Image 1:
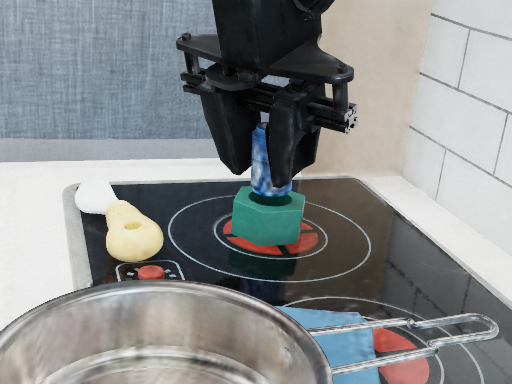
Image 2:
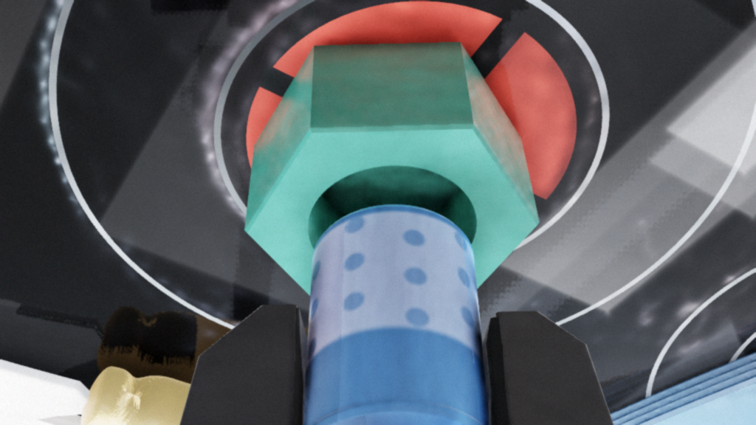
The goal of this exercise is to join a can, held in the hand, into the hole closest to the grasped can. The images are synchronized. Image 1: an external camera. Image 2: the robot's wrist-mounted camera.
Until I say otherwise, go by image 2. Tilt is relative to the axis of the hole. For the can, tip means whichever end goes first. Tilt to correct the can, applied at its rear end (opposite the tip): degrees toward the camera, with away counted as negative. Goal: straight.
3°
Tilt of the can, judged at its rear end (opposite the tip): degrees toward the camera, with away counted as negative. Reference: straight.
-3°
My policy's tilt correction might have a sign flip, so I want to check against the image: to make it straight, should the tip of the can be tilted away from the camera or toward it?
The tip should be tilted away from the camera.
